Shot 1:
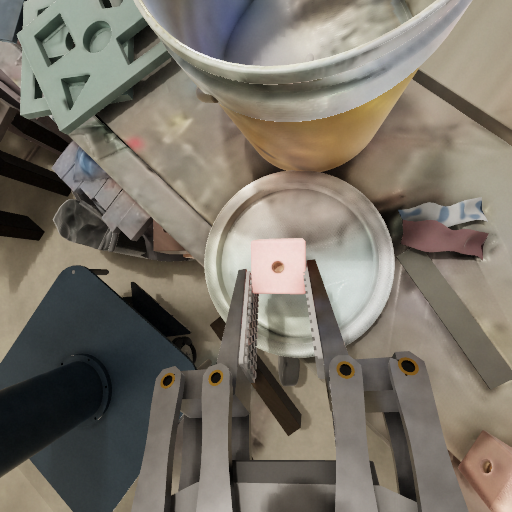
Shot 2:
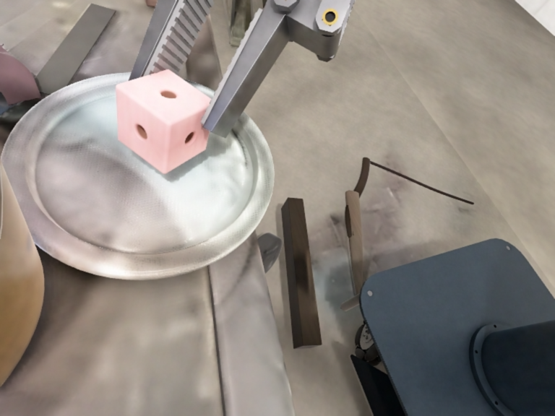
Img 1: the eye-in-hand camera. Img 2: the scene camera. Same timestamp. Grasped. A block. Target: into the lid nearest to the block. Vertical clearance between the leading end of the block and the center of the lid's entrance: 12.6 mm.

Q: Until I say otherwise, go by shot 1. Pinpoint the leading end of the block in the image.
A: (281, 261)
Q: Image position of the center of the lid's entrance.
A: (292, 261)
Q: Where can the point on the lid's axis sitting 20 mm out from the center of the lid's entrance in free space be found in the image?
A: (291, 259)
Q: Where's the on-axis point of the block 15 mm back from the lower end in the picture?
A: (279, 264)
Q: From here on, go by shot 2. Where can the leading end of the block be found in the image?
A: (164, 145)
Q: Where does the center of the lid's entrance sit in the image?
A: (154, 154)
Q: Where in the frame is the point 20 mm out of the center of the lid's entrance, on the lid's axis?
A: (152, 127)
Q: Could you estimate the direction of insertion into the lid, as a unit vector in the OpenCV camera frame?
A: [-0.27, 0.50, 0.82]
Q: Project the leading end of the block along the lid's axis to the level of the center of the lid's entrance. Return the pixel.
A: (164, 161)
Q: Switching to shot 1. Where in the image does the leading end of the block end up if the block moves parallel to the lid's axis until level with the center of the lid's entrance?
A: (282, 261)
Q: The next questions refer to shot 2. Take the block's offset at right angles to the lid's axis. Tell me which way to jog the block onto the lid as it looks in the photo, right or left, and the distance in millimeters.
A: Left, 4.8 millimeters
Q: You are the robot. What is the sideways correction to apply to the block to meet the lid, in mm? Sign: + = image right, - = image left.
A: -4.8 mm
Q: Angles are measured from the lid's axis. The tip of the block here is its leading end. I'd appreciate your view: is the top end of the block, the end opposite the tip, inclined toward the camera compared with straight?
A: No
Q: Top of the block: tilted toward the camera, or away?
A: Away
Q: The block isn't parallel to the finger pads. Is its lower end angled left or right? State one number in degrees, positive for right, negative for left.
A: 0
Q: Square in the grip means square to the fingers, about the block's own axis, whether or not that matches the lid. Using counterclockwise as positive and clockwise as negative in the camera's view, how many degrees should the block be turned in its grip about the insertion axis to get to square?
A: +8°
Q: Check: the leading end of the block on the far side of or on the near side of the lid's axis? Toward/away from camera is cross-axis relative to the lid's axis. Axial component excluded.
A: Near side
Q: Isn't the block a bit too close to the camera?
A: Yes
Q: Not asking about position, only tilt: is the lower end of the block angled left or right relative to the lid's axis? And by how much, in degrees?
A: 6° left
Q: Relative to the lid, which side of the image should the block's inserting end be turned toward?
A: Right
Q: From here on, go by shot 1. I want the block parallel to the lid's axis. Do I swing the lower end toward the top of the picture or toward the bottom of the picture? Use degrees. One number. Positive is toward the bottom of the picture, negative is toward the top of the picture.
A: +10
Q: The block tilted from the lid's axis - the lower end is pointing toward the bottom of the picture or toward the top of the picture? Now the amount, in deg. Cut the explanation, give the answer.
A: 10° up
